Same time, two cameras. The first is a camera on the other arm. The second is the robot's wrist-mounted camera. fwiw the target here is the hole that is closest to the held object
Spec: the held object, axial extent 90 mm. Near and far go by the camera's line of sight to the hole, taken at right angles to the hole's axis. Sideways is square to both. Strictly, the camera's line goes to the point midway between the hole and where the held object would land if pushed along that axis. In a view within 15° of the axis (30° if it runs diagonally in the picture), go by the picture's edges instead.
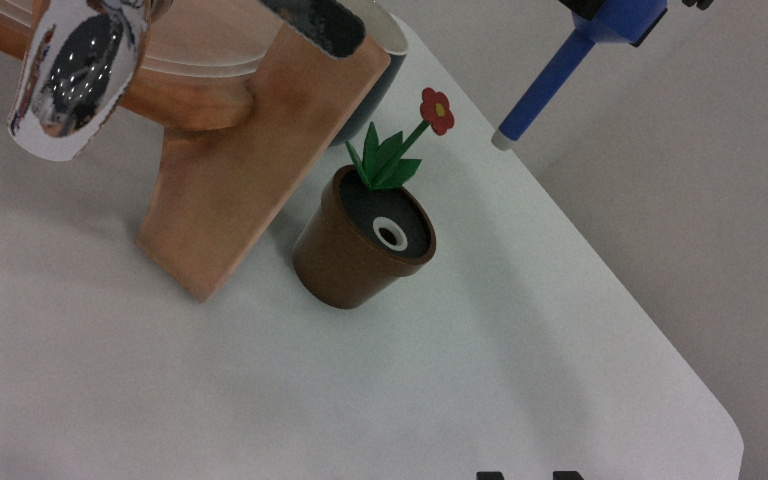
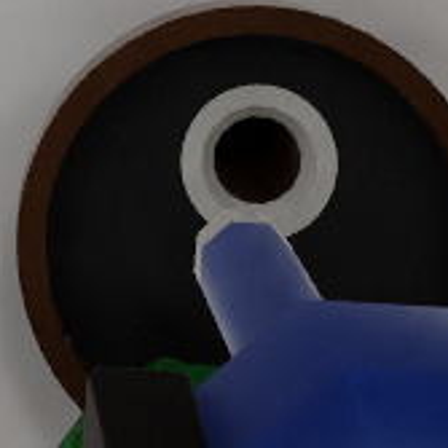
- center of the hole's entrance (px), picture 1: (390, 233)
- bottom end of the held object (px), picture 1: (498, 145)
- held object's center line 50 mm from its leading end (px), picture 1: (572, 51)
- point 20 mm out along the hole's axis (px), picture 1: (414, 209)
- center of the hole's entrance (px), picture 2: (259, 163)
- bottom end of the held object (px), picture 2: (236, 248)
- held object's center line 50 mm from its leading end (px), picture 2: (326, 419)
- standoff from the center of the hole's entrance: 70.3 mm
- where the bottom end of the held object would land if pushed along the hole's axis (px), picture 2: (189, 145)
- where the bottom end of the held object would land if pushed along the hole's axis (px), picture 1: (405, 237)

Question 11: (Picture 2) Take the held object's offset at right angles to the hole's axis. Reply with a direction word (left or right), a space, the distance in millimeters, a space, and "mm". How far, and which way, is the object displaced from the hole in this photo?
left 9.8 mm

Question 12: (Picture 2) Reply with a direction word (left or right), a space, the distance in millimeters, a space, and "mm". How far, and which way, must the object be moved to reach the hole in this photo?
right 9.8 mm

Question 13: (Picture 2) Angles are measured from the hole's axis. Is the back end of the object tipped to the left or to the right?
right

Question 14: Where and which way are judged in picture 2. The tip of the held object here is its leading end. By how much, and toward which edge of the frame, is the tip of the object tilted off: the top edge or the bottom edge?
6° toward the top edge

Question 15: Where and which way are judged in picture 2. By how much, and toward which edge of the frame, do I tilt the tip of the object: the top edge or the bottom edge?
6° toward the bottom edge

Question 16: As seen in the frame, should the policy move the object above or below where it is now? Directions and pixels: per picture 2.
Below

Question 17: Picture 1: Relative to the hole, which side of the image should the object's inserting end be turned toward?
Left

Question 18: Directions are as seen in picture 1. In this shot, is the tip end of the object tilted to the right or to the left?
It's tilted to the right.
